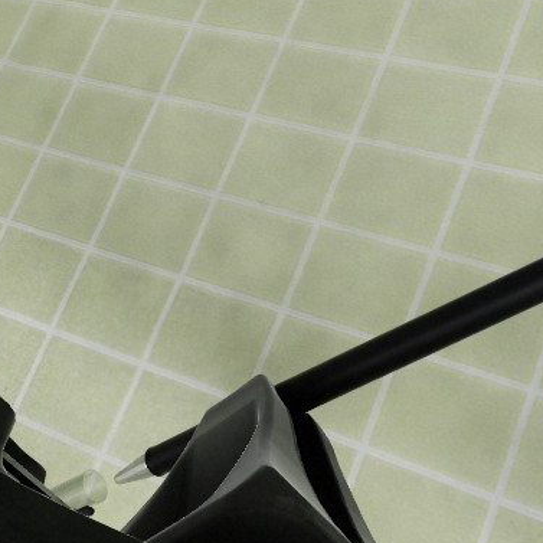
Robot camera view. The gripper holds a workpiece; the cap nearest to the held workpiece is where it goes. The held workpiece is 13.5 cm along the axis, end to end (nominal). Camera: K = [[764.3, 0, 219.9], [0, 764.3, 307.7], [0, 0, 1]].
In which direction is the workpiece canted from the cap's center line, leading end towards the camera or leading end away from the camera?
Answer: away

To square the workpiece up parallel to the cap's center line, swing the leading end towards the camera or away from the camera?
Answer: towards

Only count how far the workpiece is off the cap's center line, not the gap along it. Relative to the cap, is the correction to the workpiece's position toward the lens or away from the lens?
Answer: Toward the lens

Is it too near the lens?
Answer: No

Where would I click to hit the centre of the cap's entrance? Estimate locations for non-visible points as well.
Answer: (95, 486)

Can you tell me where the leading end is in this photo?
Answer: (117, 479)

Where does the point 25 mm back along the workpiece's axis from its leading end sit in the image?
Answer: (180, 450)

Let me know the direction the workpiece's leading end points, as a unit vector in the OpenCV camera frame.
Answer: [-0.74, 0.43, 0.52]

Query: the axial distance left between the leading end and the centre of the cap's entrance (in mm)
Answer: 1.5

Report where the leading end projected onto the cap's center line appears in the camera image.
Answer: (99, 484)

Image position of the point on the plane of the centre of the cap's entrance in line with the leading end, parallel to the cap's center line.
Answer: (113, 481)
